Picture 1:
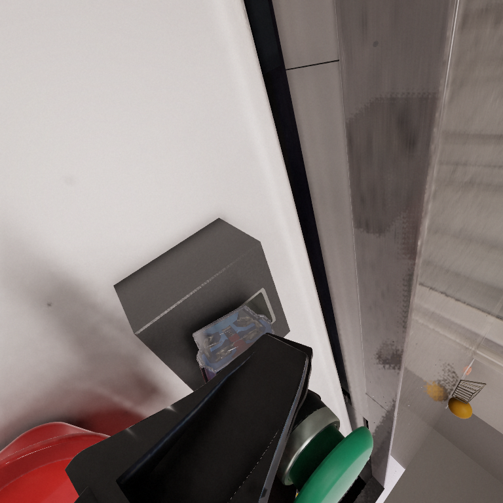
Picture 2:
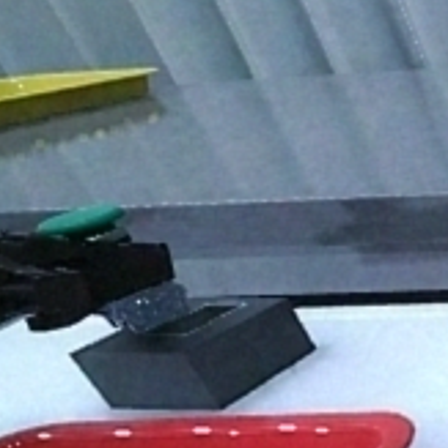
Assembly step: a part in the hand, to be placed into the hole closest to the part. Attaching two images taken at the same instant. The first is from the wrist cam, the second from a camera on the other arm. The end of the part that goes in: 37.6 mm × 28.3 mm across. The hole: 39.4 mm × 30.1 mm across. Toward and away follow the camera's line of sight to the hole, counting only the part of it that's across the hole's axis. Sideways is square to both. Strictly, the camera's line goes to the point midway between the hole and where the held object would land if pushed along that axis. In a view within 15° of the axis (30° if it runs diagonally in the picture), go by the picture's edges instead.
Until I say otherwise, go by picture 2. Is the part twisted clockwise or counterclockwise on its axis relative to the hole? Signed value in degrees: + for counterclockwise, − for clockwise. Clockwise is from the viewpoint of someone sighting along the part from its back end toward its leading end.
-13
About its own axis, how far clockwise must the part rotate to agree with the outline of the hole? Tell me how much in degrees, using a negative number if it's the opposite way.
-13
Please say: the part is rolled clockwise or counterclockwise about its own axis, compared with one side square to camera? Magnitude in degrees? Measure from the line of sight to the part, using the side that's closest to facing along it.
Counterclockwise, 18°
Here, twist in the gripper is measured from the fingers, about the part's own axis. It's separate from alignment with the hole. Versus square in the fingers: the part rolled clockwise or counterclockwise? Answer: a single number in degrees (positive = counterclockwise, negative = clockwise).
-9
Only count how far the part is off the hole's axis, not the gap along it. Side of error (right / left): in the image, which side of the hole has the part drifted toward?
Left
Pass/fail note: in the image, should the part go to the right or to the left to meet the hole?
To the right
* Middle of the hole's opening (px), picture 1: (242, 327)
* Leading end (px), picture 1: (223, 337)
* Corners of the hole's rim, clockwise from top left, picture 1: (205, 336), (261, 291), (273, 320), (224, 363)
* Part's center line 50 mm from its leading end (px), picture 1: (288, 419)
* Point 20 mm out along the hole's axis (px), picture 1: (264, 350)
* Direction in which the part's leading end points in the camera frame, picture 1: [-0.57, -0.39, 0.72]
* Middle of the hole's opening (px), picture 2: (196, 318)
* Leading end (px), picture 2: (153, 319)
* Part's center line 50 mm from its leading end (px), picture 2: (104, 251)
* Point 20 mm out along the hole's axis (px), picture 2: (179, 292)
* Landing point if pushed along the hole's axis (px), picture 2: (159, 328)
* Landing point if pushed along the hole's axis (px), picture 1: (217, 329)
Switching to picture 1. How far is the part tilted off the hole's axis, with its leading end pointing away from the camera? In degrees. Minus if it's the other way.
0
